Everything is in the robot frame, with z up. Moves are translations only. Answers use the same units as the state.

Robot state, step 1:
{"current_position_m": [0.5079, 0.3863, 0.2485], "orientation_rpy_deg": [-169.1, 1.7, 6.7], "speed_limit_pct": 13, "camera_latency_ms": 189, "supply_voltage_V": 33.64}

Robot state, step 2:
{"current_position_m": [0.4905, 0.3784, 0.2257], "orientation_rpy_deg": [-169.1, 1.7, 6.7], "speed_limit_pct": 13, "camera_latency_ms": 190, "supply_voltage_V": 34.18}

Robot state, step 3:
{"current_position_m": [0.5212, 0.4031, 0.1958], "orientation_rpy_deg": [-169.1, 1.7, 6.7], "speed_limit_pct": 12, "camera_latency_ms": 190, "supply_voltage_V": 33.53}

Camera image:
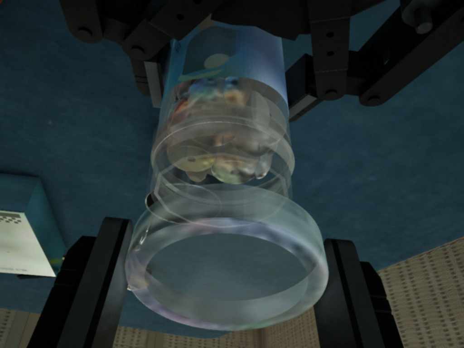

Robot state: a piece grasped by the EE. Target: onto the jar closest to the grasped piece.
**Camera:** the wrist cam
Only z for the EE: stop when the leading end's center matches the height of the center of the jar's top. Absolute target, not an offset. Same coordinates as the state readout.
[0.5212, 0.4031, 0.1686]
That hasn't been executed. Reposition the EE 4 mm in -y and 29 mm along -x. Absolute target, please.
[0.4922, 0.3991, 0.1958]
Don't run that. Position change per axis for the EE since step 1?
[0.0133, 0.0168, -0.0527]
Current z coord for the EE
0.1958
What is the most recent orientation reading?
[-169.1, 1.7, 6.7]
